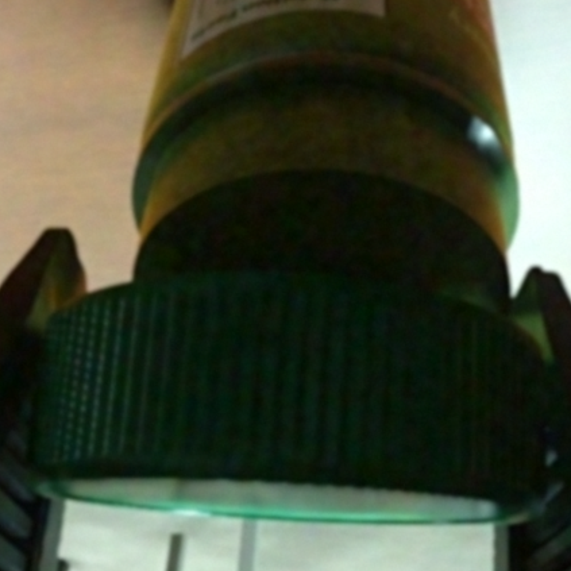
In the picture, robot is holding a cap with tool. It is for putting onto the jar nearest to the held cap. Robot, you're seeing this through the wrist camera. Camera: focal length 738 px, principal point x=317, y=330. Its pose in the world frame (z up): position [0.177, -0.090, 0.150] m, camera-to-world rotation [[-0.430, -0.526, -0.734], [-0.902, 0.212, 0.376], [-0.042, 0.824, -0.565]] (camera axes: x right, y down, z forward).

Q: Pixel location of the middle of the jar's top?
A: x=321, y=310

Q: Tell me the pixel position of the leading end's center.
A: x=295, y=361

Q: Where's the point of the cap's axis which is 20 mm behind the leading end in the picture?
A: x=286, y=507

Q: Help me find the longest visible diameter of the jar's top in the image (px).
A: 384 px

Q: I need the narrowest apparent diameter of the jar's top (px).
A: 231 px

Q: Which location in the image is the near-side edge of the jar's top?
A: x=332, y=169

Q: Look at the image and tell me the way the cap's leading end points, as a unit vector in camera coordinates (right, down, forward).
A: [0.05, -0.95, 0.30]

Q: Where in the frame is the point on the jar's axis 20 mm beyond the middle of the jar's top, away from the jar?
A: x=316, y=422

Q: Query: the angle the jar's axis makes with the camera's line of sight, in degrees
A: 54°

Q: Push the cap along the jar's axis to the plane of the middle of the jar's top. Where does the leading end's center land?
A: x=300, y=281

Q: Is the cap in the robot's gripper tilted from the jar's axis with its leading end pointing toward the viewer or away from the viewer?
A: Toward

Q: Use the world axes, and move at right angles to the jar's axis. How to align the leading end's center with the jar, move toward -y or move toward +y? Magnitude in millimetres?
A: +y, 0.2 mm

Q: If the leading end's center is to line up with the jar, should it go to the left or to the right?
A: Right

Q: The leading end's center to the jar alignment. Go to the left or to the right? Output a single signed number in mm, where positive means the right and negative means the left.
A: 3.4

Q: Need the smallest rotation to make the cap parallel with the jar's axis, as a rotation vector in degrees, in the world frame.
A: [8, 15, 0]

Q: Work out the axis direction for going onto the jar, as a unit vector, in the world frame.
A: [0.00, 0.00, -1.00]

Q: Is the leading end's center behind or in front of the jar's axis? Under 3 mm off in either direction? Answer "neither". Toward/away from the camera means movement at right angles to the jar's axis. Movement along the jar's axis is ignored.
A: In front

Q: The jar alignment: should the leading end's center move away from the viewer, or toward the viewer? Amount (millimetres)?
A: Away, 7.0 mm

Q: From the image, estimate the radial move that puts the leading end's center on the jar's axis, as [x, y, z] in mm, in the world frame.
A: [-7.8, 0.2, 0.0]
